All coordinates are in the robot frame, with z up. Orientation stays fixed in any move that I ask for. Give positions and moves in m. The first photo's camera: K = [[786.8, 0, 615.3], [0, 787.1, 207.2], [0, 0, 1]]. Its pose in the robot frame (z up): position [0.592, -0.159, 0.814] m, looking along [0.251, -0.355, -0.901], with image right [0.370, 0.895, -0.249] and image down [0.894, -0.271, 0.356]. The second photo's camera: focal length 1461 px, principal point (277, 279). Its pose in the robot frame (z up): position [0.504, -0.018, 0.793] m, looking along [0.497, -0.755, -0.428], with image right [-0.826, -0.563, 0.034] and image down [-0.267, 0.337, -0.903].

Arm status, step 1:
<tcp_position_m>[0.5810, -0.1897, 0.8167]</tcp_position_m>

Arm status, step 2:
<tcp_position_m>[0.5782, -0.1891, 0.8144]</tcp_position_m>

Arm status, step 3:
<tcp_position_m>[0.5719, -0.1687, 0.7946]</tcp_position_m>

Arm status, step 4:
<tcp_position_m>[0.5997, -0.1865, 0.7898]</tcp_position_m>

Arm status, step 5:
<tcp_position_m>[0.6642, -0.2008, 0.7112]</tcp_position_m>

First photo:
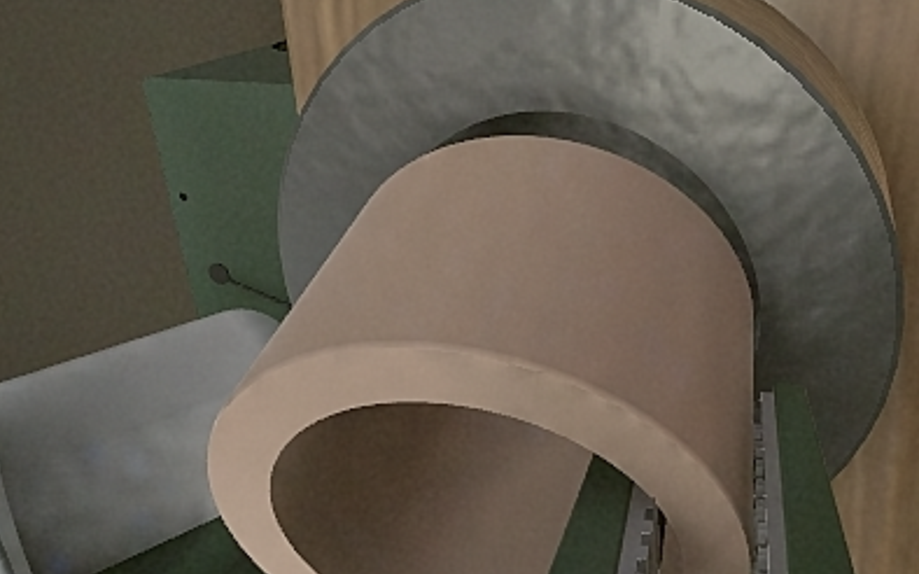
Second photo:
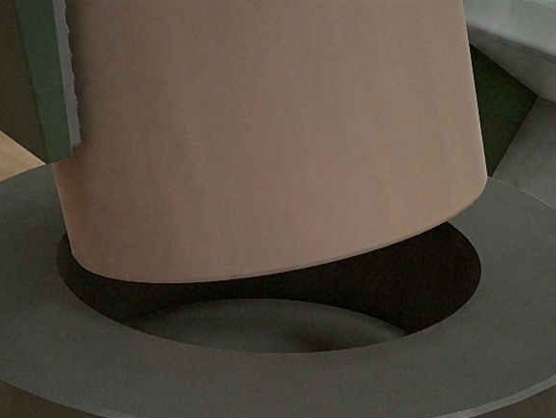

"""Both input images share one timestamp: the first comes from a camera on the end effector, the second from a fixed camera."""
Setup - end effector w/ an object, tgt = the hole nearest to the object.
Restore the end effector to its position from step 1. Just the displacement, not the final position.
[-0.0832, 0.0111, 0.1055]

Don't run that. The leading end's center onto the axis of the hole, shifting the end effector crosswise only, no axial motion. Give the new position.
[0.6674, -0.2028, 0.7112]

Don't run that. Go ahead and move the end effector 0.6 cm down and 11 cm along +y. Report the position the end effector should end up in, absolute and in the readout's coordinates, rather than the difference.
[0.6642, -0.0908, 0.7052]
